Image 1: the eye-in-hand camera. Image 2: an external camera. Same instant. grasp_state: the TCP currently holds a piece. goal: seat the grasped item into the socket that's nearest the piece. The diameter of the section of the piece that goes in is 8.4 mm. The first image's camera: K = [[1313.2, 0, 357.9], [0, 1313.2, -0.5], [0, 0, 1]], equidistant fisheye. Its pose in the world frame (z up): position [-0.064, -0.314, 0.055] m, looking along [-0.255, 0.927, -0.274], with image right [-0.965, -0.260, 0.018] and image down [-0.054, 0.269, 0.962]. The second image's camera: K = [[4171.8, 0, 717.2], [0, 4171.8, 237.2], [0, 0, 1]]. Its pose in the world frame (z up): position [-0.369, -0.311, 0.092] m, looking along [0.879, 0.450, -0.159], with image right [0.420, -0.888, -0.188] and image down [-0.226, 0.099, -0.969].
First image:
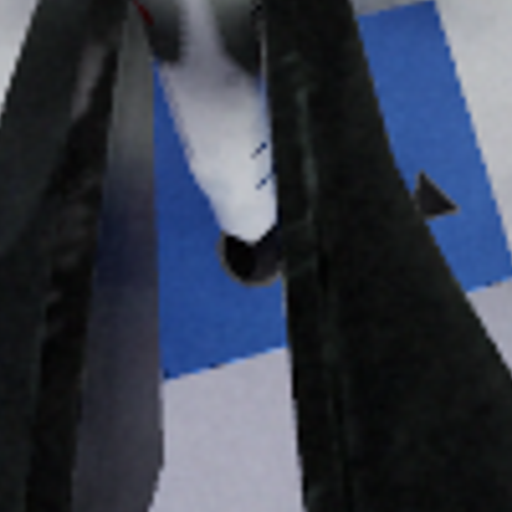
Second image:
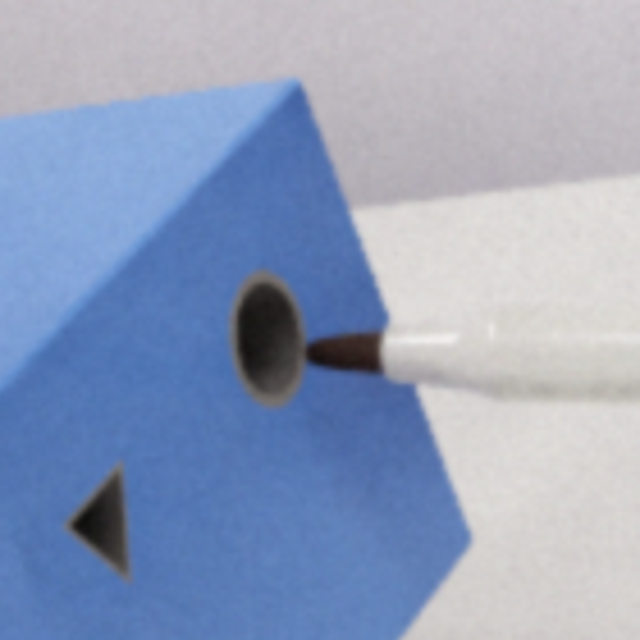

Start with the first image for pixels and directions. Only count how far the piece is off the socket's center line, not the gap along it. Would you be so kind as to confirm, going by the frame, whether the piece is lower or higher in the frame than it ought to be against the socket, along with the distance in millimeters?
Higher, 1.5 mm

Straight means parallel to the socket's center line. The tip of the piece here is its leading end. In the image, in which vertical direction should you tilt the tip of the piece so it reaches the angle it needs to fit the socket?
Up

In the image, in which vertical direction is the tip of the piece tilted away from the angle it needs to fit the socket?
Down

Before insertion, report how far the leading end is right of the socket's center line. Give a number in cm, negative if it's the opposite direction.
-0.08
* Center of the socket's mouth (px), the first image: (255, 249)
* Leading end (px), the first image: (252, 237)
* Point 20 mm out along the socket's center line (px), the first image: (284, 236)
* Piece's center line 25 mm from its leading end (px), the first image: (242, 188)
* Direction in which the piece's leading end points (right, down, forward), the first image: [-0.02, 0.41, 0.91]
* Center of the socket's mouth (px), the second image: (268, 339)
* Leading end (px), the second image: (305, 352)
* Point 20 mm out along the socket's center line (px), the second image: (488, 316)
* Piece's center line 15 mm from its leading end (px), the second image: (490, 351)
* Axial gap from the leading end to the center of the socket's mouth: 0.26 cm
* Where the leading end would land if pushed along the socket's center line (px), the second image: (277, 355)
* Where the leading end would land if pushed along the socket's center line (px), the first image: (249, 239)

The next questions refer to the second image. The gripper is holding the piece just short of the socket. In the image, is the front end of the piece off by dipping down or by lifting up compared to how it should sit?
up
